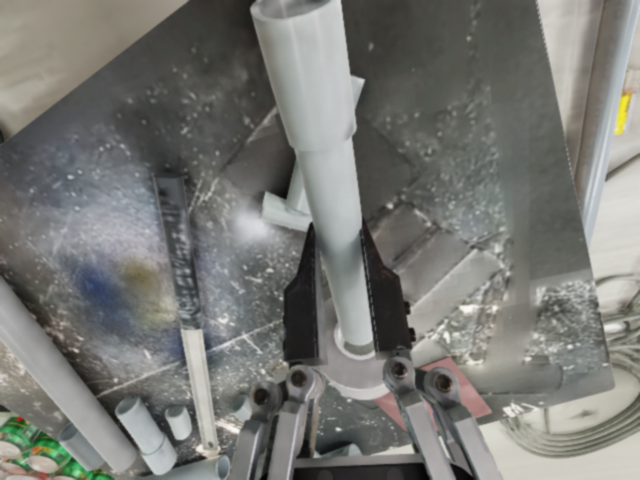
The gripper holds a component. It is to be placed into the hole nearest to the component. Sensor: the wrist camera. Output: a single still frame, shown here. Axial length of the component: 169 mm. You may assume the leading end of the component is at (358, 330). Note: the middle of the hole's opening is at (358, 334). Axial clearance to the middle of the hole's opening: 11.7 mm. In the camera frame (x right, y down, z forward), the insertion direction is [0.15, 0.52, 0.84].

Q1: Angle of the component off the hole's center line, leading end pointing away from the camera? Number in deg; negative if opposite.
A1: -15.2
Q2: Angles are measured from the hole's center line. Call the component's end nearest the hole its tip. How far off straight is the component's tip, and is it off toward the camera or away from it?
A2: 15.2°, toward the camera
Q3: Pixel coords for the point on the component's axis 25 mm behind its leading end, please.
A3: (353, 307)
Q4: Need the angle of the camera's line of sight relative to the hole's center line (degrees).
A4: 15.5
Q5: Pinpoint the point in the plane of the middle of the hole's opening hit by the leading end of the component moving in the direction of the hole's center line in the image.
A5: (359, 336)
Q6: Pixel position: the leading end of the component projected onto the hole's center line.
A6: (357, 329)
